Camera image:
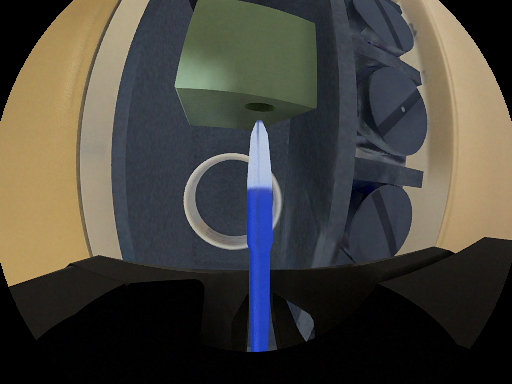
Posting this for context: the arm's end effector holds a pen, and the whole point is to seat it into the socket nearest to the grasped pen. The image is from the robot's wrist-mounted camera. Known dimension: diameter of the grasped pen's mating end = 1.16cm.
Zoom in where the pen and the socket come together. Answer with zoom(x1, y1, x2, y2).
zoom(190, 100, 330, 240)
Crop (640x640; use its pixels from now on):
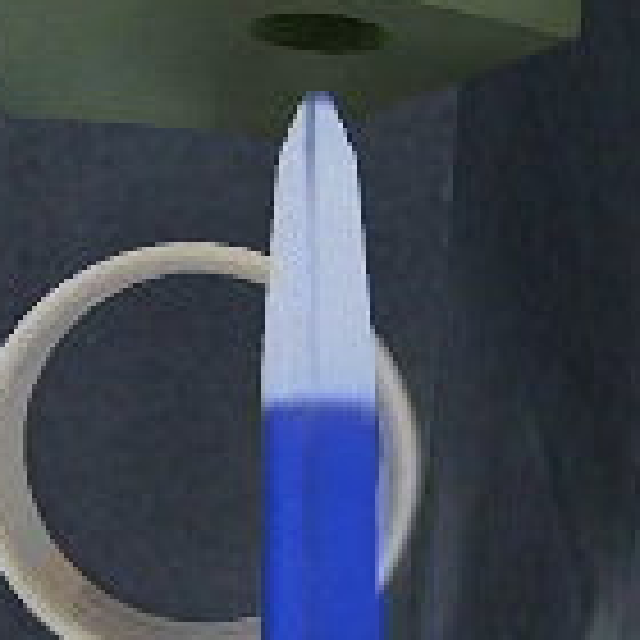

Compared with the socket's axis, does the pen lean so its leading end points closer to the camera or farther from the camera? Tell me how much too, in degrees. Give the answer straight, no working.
17° farther

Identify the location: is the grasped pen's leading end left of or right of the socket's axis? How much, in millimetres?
0 mm

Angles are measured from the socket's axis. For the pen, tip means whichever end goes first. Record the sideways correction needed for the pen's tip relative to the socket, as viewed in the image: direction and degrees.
Right, 4°

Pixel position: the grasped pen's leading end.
(316, 96)

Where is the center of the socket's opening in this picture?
(319, 34)

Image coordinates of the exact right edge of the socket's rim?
(392, 41)

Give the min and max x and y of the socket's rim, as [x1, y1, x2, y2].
[246, 12, 392, 53]

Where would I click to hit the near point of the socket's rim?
(321, 12)

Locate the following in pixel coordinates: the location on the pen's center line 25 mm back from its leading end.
(318, 310)

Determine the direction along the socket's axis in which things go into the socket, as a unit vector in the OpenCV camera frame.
[0.08, -0.98, -0.18]

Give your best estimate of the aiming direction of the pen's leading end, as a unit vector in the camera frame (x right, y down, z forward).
[0.00, -0.99, 0.11]

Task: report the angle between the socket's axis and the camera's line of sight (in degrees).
74

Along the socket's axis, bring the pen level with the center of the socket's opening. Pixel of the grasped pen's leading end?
(321, 40)

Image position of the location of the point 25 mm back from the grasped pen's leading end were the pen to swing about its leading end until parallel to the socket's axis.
(299, 316)
